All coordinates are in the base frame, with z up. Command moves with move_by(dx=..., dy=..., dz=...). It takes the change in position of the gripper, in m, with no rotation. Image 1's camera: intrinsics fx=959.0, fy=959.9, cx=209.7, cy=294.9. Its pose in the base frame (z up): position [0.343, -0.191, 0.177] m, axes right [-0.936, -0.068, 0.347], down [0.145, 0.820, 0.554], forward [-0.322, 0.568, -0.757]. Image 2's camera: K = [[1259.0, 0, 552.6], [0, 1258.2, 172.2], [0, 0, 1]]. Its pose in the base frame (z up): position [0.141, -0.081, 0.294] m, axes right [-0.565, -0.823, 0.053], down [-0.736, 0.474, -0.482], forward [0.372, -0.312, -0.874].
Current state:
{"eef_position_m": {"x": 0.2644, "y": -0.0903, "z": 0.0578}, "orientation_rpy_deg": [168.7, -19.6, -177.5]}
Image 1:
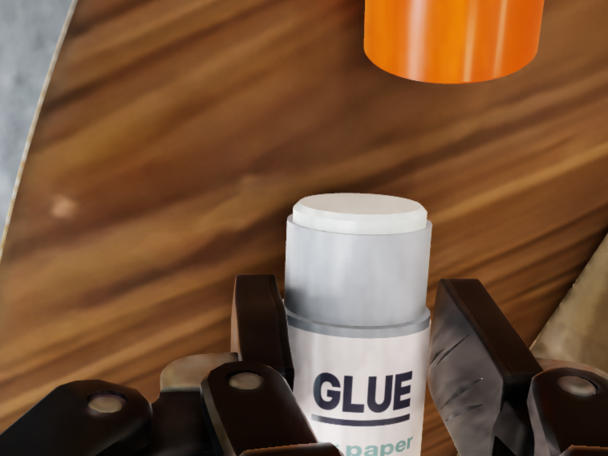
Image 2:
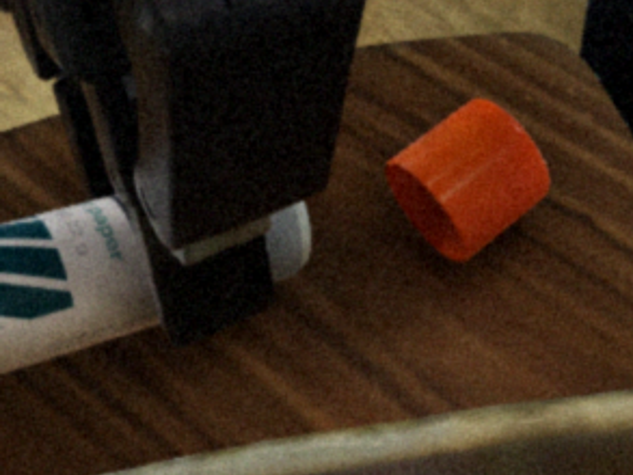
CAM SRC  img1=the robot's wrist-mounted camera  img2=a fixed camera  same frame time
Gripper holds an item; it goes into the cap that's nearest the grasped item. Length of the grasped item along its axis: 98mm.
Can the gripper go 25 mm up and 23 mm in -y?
move_by(dx=0.0000, dy=-0.0230, dz=0.0250)
